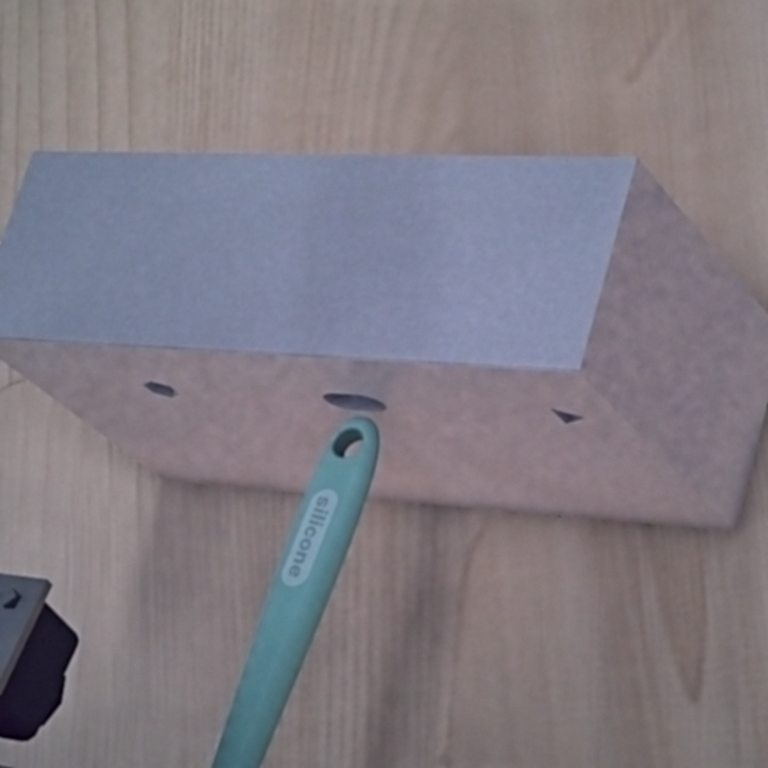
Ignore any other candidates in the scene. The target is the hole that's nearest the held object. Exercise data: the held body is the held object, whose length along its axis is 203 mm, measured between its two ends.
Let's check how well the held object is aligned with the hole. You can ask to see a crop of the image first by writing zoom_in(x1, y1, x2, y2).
zoom_in(220, 370, 510, 660)
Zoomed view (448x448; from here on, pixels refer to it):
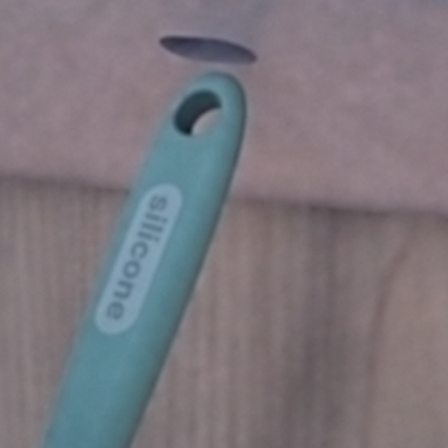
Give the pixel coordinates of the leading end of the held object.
(223, 74)
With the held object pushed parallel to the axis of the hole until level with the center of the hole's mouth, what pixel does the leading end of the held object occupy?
(228, 58)
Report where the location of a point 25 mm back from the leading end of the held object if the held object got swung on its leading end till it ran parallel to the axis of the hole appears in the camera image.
(176, 233)
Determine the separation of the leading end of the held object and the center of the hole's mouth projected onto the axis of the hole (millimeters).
2.6 mm
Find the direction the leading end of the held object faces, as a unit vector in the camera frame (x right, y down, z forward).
[0.32, -0.86, 0.40]
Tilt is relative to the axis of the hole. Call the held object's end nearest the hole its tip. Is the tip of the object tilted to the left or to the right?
The tip is tilted to the right.
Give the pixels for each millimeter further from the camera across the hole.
2.2
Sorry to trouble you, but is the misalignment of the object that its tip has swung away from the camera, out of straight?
Yes
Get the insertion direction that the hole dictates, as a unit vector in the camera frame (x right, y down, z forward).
[0.27, -0.91, 0.33]
